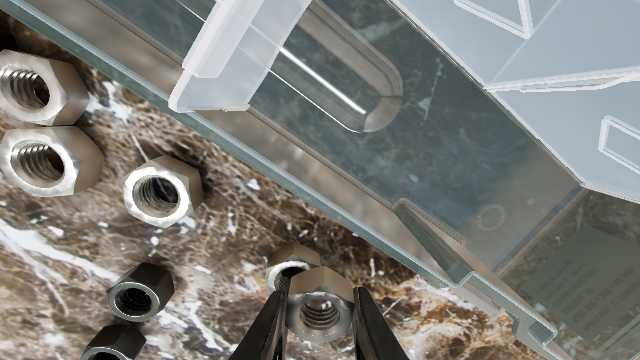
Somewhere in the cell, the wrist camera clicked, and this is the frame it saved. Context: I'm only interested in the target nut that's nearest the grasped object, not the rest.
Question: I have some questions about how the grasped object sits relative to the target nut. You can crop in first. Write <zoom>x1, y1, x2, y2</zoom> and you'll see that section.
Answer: <zoom>200, 150, 400, 350</zoom>
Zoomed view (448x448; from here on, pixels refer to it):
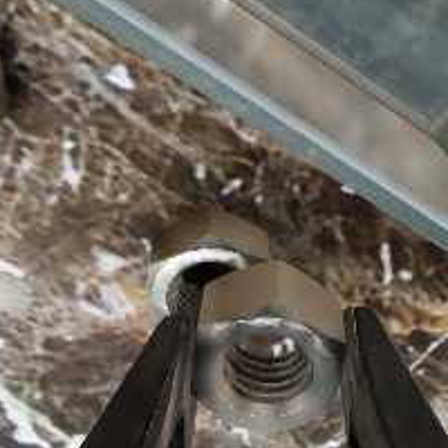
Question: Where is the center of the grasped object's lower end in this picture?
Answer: (268,318)
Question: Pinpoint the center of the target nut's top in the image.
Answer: (210,298)
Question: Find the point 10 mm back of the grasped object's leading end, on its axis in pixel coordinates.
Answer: (266,364)
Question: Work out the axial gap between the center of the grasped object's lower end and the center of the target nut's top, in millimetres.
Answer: 8.1 mm
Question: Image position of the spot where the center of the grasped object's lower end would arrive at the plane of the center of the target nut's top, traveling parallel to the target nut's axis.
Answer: (264,288)
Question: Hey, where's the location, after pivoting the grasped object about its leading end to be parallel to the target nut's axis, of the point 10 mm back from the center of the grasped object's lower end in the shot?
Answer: (272,363)
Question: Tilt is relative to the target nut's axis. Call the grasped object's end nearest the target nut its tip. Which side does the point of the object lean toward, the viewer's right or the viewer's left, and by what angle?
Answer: The viewer's right, 6°
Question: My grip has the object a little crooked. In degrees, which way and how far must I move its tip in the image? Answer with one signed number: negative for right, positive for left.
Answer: 6°
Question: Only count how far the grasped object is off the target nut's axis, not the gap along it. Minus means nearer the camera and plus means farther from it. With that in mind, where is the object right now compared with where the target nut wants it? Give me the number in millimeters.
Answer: -1.4 mm
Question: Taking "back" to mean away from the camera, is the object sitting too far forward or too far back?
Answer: too far forward
